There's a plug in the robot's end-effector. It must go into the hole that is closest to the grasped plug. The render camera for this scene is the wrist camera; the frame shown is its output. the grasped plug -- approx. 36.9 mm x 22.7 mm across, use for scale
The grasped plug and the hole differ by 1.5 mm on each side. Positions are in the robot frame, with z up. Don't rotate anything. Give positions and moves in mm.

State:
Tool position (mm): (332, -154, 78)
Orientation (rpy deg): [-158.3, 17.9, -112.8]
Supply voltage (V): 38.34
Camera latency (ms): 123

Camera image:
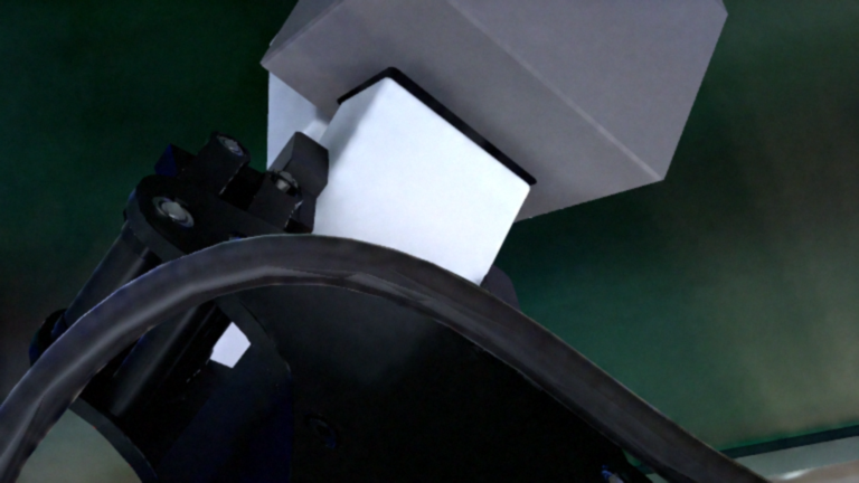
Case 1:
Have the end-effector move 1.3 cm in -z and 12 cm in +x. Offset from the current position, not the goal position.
(120, 0, -13)
